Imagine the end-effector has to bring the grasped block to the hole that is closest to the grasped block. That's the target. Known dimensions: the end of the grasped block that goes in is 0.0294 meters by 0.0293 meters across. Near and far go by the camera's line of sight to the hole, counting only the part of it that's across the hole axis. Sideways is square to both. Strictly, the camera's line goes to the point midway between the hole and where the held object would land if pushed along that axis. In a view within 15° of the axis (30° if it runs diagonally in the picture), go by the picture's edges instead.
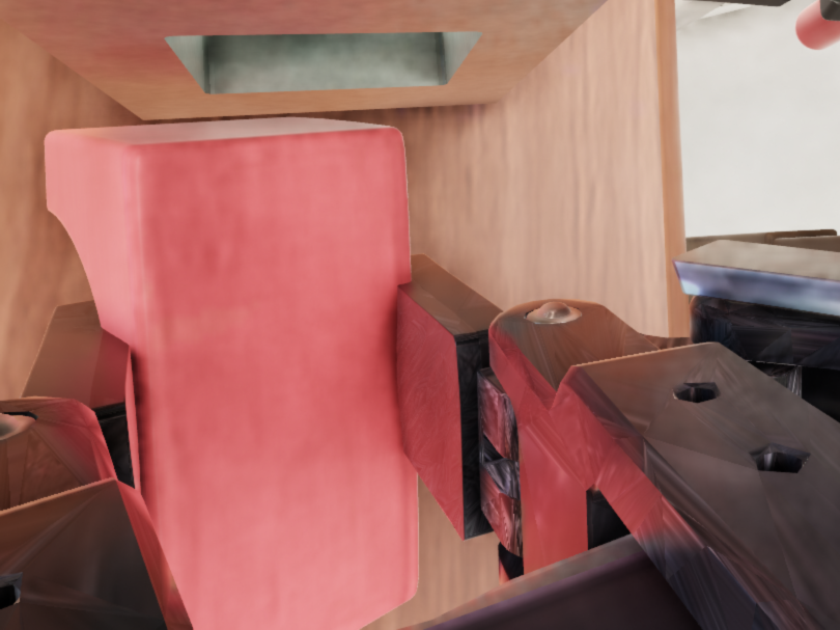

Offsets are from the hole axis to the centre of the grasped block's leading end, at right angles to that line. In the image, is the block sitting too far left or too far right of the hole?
Left
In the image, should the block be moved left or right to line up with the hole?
Right
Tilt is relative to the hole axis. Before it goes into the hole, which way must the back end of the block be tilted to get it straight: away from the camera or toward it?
The back end must be tilted 13° toward the camera.
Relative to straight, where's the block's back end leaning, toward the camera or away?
It's leaning away from the camera.
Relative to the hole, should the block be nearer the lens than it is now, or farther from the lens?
Farther
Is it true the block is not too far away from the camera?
Yes
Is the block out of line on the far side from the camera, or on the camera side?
On the camera side, 1.9 mm.
